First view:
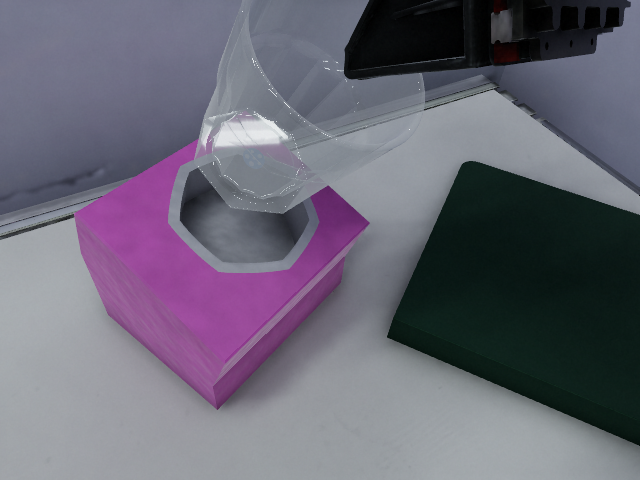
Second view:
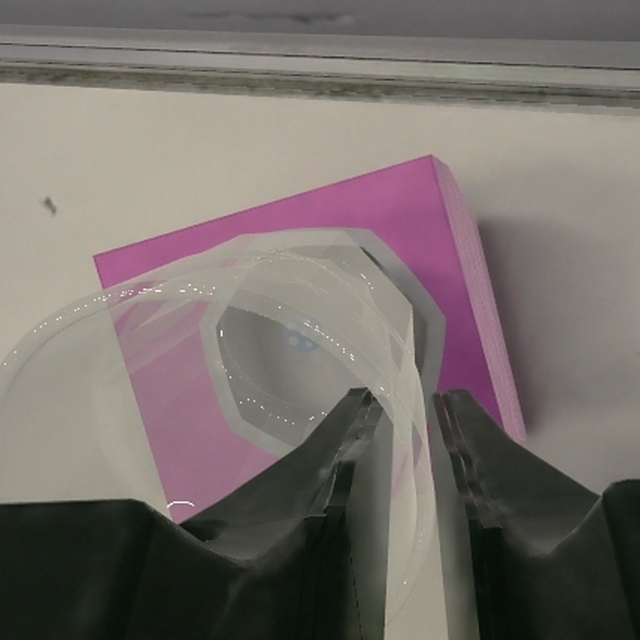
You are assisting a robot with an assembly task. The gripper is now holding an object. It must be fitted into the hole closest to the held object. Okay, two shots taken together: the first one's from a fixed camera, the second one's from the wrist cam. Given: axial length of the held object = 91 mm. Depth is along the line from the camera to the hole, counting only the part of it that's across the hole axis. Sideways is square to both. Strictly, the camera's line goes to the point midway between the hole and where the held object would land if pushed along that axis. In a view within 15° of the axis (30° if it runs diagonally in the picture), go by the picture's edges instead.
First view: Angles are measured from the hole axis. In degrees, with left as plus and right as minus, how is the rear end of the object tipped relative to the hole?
-13°

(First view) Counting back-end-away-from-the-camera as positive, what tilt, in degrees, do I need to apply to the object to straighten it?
5 degrees

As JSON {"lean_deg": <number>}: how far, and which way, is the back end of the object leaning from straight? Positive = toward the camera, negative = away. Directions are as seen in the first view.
{"lean_deg": 5}

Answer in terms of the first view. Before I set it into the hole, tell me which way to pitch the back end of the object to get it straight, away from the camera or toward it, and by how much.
Away from the camera by 5°

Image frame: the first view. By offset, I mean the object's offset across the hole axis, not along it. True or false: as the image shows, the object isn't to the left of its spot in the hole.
False

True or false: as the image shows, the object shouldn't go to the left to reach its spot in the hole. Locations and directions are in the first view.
True

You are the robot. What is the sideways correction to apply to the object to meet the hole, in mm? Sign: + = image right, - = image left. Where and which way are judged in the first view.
+4.5 mm

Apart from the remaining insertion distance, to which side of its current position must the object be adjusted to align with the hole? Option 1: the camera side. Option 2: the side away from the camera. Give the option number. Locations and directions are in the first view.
1

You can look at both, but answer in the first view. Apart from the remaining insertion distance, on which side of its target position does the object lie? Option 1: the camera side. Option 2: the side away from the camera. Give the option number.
2
